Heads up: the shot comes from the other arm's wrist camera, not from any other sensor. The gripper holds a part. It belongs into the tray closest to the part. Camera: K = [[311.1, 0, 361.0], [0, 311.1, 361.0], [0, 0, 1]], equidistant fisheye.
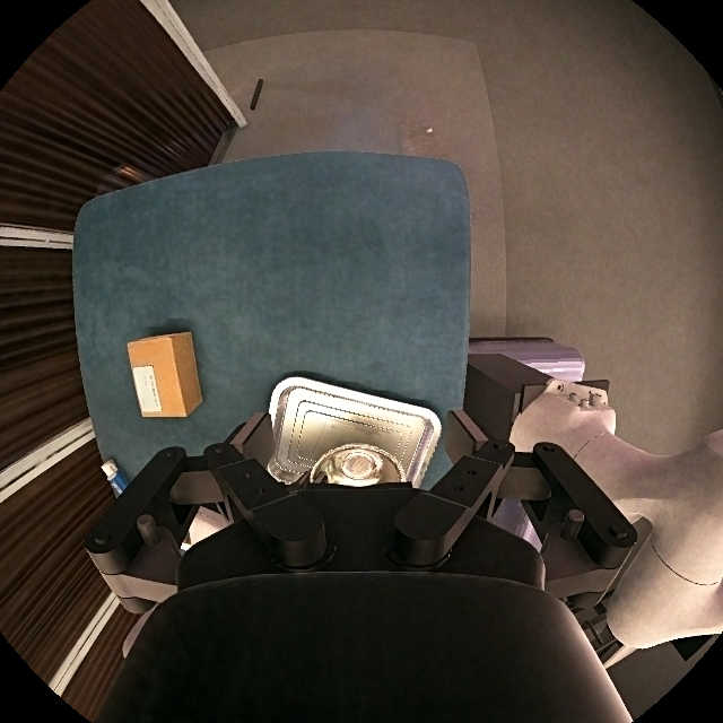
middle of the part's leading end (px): (358, 465)
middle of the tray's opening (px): (348, 451)
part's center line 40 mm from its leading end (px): (357, 482)
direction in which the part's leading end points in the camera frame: [0.01, -0.30, 0.95]
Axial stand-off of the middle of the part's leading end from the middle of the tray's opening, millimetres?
Unclear at this size: probably 0 to 35 mm. A closer look would settle it.
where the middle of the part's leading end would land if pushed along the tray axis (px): (358, 464)
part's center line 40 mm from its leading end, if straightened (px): (359, 480)
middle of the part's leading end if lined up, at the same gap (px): (348, 452)
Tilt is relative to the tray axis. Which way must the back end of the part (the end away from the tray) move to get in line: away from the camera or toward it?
Toward it
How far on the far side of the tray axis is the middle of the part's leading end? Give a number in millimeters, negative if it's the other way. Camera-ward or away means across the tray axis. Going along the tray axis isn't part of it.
22.8
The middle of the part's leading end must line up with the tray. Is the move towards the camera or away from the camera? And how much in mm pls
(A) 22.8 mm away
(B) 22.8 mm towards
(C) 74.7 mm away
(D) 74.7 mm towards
B
